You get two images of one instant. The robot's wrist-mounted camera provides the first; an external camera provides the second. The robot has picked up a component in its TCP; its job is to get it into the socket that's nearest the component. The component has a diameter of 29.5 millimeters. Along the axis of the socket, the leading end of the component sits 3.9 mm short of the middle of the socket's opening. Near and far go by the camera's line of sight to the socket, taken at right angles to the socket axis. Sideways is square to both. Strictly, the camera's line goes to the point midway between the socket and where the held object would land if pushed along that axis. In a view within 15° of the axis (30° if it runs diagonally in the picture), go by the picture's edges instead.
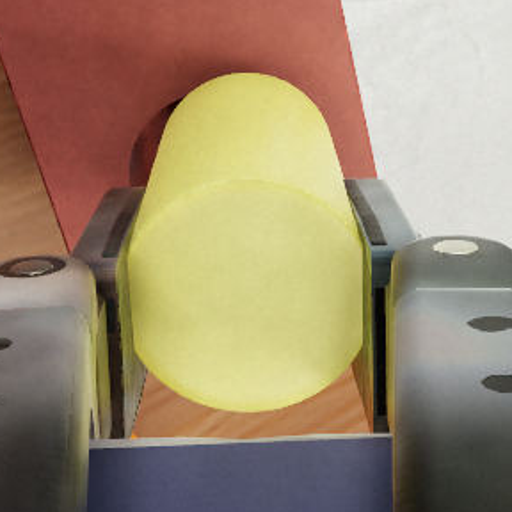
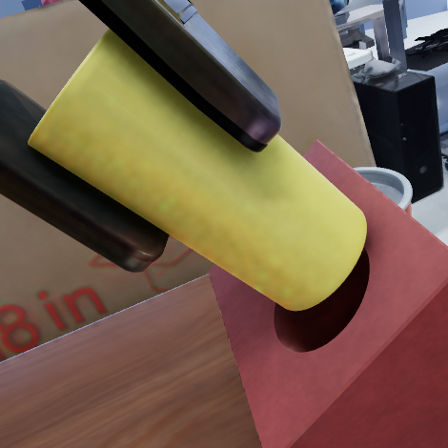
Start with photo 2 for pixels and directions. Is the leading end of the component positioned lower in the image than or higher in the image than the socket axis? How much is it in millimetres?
Higher, 7.0 mm
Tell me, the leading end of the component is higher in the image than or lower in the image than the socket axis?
Higher
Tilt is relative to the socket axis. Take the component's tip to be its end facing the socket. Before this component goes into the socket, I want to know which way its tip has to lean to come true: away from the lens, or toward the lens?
Away from the lens
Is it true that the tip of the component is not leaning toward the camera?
No
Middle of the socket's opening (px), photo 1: [216, 176]
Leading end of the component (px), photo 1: [245, 157]
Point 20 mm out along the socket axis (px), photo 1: [211, 223]
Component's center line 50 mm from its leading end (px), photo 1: [245, 270]
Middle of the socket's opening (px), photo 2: [318, 290]
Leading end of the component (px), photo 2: [319, 256]
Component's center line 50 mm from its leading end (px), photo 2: [129, 111]
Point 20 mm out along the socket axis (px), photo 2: [255, 251]
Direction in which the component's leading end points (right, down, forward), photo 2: [0.67, 0.50, 0.54]
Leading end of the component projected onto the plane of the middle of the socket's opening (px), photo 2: [330, 264]
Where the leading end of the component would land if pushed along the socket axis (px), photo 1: [246, 149]
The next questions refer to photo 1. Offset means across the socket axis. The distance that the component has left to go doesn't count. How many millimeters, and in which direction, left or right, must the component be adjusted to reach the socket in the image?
5.0 mm, left
